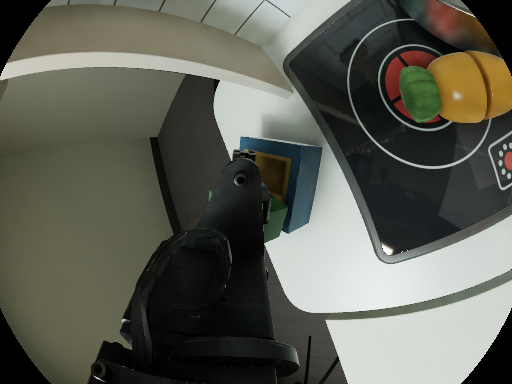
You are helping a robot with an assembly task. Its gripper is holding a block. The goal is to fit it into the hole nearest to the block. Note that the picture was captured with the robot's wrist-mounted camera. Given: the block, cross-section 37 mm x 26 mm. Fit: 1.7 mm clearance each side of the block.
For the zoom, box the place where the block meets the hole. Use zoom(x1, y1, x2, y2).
zoom(200, 110, 390, 300)
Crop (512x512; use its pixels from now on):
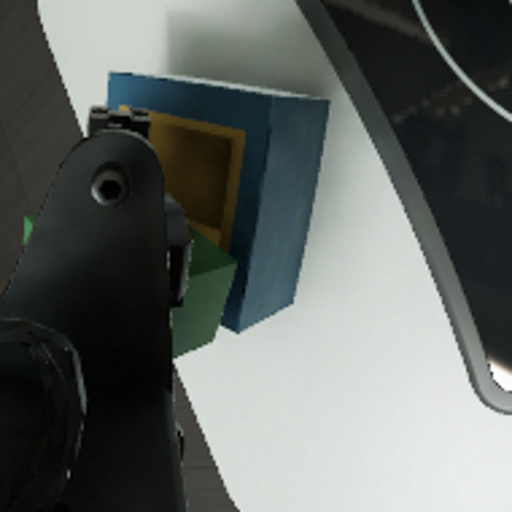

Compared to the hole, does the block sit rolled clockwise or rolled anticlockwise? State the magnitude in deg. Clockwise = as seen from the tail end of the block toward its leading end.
Clockwise, 10.9°

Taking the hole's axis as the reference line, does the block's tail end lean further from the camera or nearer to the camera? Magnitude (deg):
Further, 7.9°

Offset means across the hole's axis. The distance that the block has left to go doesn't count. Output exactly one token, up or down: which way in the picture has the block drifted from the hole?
down

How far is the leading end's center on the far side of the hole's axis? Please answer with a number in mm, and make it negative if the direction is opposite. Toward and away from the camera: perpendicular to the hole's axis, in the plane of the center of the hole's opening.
-2.8

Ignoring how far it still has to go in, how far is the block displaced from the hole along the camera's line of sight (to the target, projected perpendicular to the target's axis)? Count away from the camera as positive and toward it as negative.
-2.8 mm

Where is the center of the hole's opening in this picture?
(169, 176)

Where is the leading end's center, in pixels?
(179, 265)

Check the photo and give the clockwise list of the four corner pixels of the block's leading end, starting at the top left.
(147, 193), (238, 261), (213, 342), (133, 268)

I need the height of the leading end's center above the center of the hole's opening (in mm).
7.0 mm

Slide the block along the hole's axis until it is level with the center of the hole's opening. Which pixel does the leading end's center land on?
(196, 260)

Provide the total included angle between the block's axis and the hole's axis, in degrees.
7.9°
